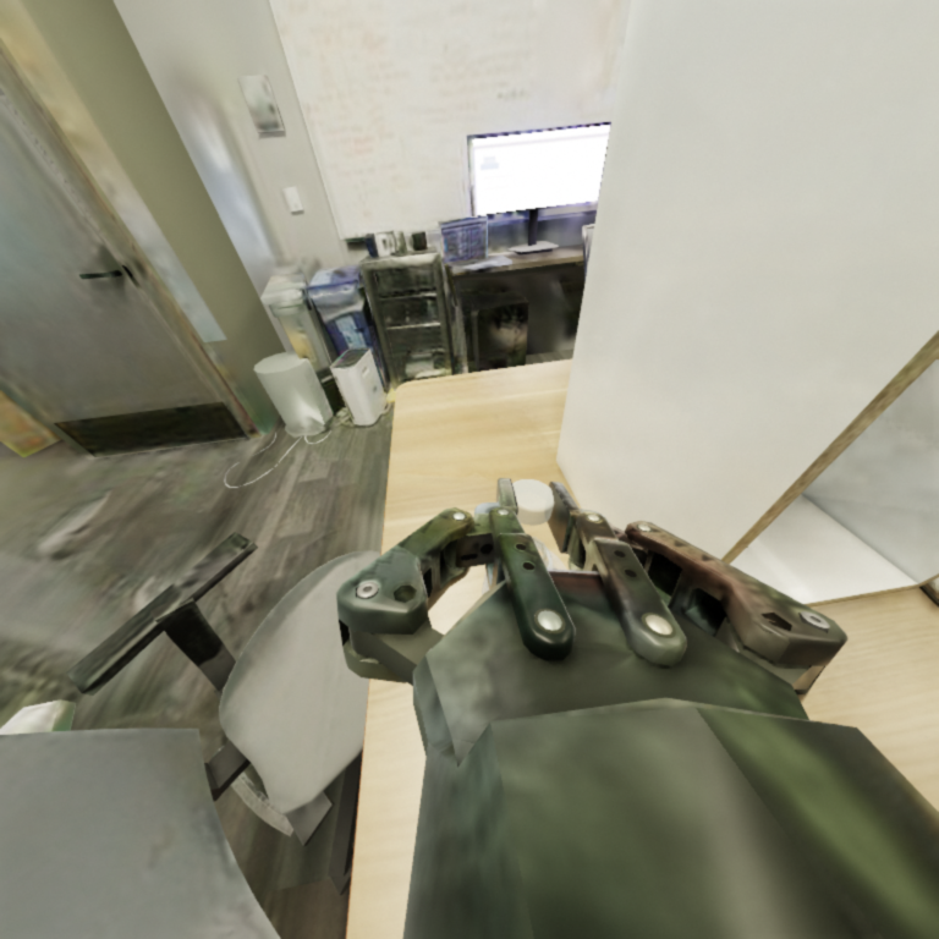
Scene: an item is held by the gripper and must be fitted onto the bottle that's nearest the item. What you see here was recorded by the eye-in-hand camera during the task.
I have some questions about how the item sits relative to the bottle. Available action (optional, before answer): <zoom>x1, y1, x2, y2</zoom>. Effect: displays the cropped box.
<zoom>470, 460, 600, 590</zoom>
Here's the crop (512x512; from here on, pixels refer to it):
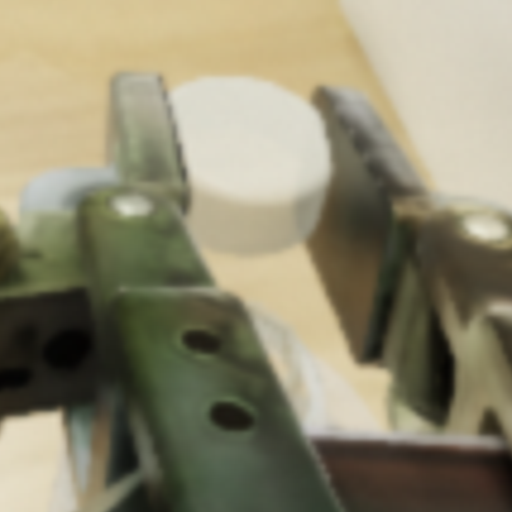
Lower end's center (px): [231, 188]
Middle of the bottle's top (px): [240, 349]
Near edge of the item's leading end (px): [224, 254]
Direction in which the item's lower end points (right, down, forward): [-0.04, 0.78, 0.62]
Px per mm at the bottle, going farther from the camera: 5.4
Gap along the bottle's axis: 36 mm
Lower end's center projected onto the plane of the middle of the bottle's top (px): [218, 329]

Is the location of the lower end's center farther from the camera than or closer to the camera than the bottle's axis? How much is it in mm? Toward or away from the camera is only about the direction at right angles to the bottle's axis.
Farther, 3 mm

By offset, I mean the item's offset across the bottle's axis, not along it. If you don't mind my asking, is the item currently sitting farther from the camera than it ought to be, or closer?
farther

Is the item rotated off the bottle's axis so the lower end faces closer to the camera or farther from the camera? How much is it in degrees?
Closer, 6°

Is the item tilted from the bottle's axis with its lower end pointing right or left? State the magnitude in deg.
Left, 5°

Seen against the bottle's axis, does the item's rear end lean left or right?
Right
